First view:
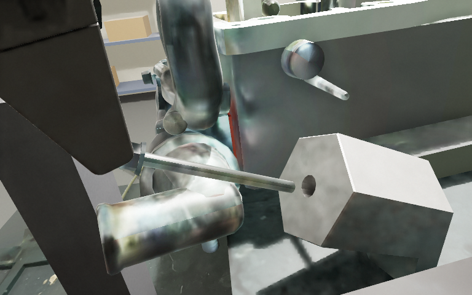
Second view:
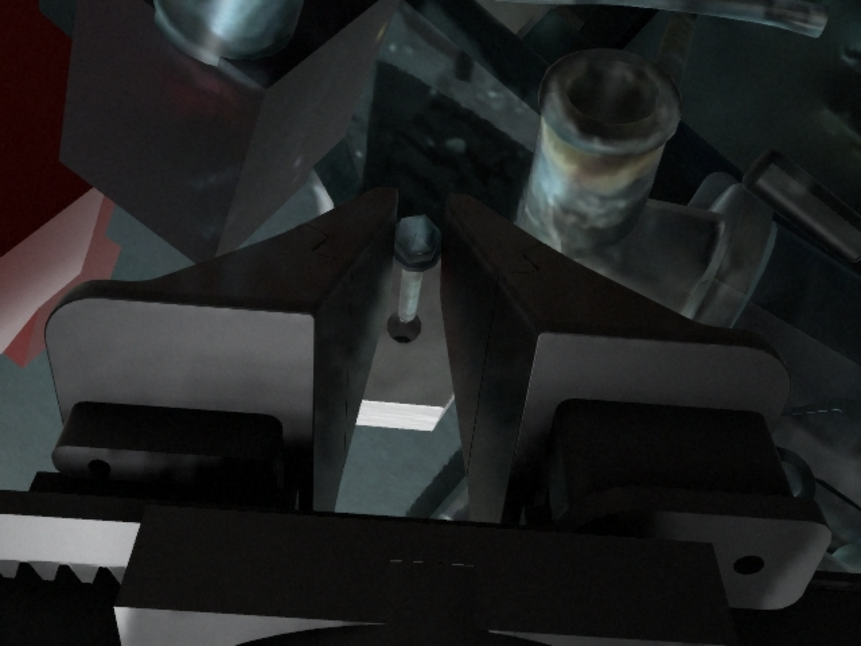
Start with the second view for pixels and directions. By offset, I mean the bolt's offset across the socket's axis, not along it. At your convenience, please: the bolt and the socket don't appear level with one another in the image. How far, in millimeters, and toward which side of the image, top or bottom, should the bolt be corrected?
Toward the bottom, 1.6 mm
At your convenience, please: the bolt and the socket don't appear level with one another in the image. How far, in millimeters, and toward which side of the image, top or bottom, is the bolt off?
Toward the top, 1.6 mm
